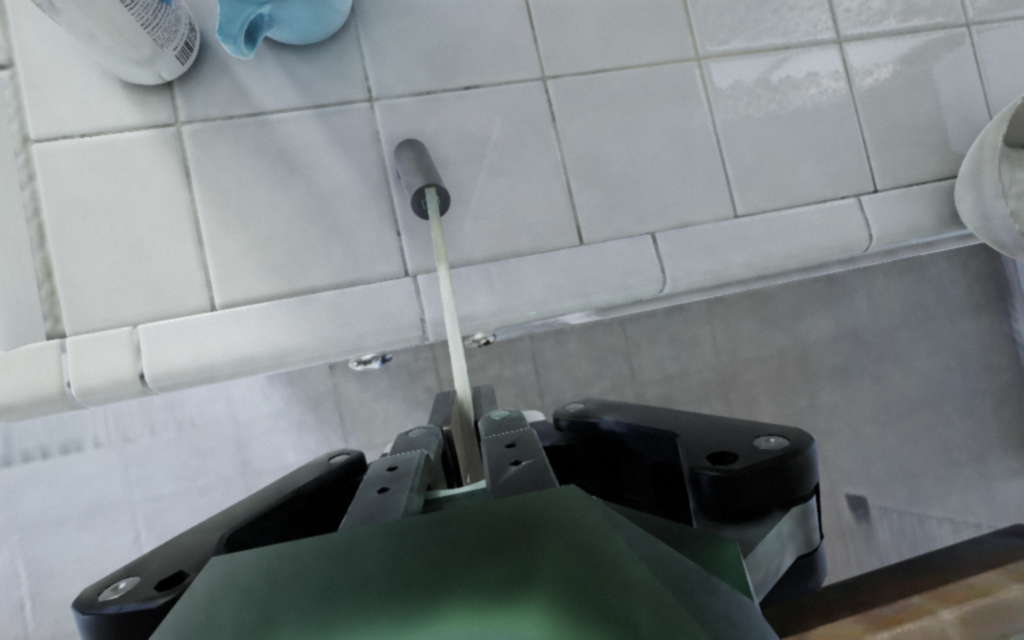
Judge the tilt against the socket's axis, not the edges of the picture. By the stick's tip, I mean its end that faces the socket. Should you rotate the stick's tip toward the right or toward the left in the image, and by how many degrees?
Toward the left, 8.1°
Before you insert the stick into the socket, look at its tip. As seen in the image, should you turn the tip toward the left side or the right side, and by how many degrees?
The left side, 8.1 degrees
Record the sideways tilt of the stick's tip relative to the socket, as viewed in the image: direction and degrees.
Right, 8.1°
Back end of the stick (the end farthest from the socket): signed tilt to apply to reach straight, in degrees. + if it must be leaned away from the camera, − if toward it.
-5.9°
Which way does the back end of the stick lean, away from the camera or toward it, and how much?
Away from the camera, 5.9 degrees.
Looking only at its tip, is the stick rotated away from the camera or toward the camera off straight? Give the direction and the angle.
Toward the camera, 5.9°
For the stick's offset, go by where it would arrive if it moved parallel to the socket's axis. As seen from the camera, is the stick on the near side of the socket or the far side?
near
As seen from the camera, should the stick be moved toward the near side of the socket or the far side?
far
